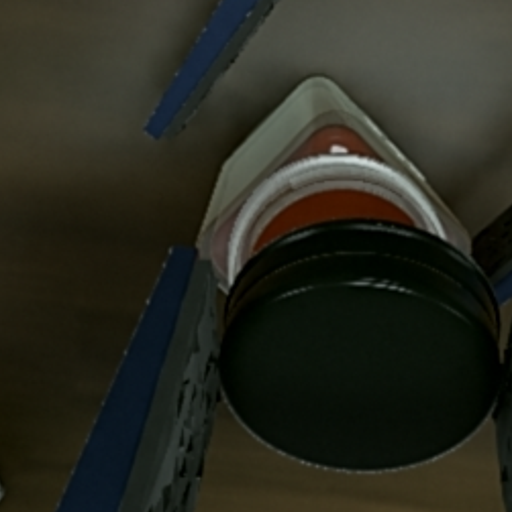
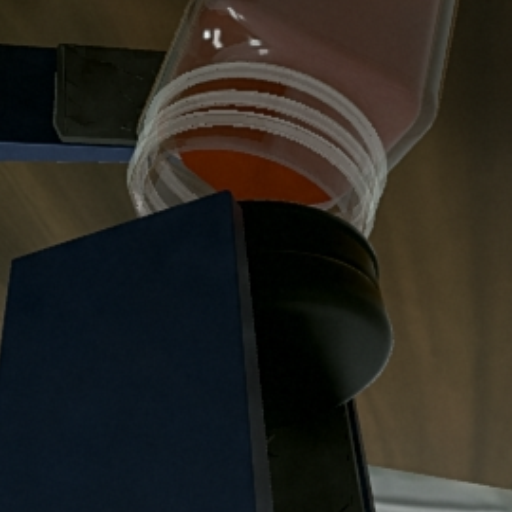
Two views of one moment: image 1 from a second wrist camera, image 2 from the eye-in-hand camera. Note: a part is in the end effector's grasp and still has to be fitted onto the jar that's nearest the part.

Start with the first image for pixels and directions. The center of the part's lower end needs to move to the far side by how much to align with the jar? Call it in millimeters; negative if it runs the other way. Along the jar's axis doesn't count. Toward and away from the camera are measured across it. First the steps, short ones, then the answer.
The first image: leading end at (360, 327), jar at (341, 283)
The second image: leading end at (225, 297), jar at (240, 225)
Let g be the gap along the axis, d the offset away from the first image's camera, and s the offset to the right in the first image
s ≈ 1.3 mm
In the first image it looks 7.1 mm out along the axis: 0.3 g + 0.95 d - 0.01 s = 7.1
In the second image it looks 10.1 mm out along the axis: 0.83 g - 0.41 d - 0.39 s = 10.1
Solving: g = 14.3 mm, d = 3.0 mm
Answer: -3.0
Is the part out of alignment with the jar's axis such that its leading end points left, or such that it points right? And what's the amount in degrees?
right, 11 degrees
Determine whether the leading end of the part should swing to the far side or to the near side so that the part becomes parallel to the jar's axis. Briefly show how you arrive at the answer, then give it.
Leading end at (360, 327)
10 mm back along its center line: (358, 374)
If it were straight, that would be at (366, 352)
The difference has a component of 22.5 px to the far side
At about 6.48 px/mm, that's 22.5 / 6.48 = 3.5 mm
Its rear end leans asin(3.5 / 10) = 20° that way, so its leading end points to the near side
Answer: far side
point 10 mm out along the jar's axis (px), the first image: (345, 302)
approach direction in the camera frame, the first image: [-0.03, -0.35, 0.93]
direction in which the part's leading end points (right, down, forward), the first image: [0.08, -0.68, 0.72]
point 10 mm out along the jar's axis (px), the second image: (223, 280)
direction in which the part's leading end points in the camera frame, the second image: [-0.10, -0.85, 0.52]
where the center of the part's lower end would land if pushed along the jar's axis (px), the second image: (251, 216)
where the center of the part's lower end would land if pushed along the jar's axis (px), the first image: (353, 298)
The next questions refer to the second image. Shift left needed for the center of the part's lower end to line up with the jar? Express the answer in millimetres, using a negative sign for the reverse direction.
1.1
